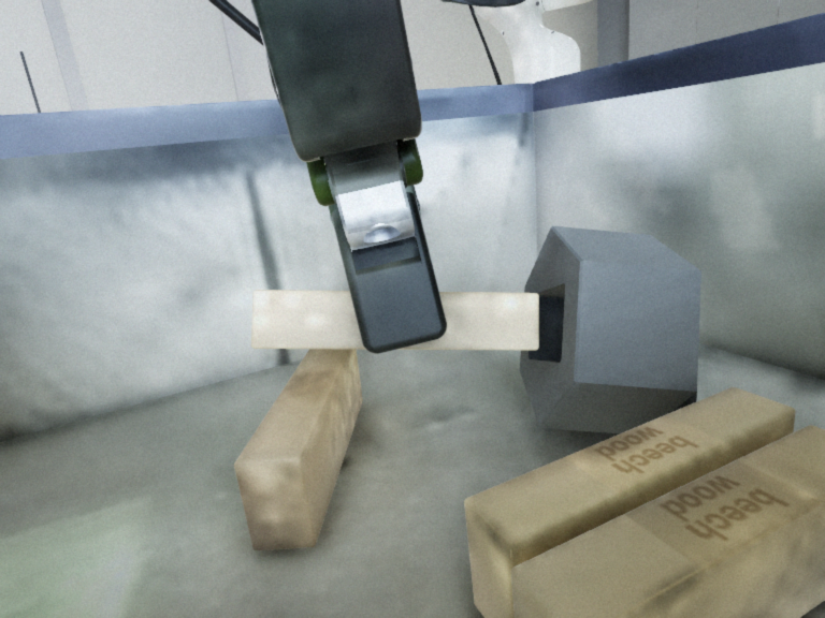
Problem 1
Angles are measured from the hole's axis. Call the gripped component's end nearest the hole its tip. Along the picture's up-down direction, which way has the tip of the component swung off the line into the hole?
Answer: Upward
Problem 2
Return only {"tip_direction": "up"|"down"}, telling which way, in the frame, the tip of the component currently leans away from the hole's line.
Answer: {"tip_direction": "up"}
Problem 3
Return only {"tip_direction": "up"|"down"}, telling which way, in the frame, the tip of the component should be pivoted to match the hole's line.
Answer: {"tip_direction": "down"}
